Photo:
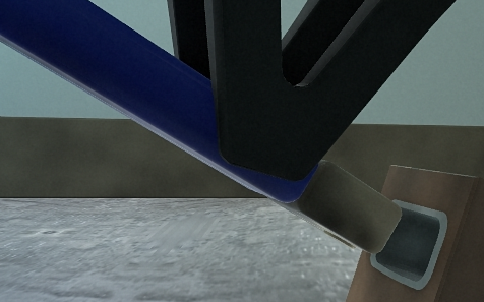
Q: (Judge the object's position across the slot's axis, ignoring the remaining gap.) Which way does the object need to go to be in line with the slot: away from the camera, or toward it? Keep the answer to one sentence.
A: It needs to go toward the camera.

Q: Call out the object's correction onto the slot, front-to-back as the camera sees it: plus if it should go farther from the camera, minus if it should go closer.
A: -8.5 mm

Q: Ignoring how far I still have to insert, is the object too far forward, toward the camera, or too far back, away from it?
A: It's too far back.

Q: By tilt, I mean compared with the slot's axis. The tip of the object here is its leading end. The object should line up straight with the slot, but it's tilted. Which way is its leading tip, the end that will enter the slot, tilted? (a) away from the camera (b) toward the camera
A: a

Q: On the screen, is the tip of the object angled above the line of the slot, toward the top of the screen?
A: No

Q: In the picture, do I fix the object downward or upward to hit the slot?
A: Fix it downward in the picture.

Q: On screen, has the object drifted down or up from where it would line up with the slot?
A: Up

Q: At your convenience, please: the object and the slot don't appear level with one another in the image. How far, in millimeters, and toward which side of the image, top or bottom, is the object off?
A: Toward the top, 0.6 mm
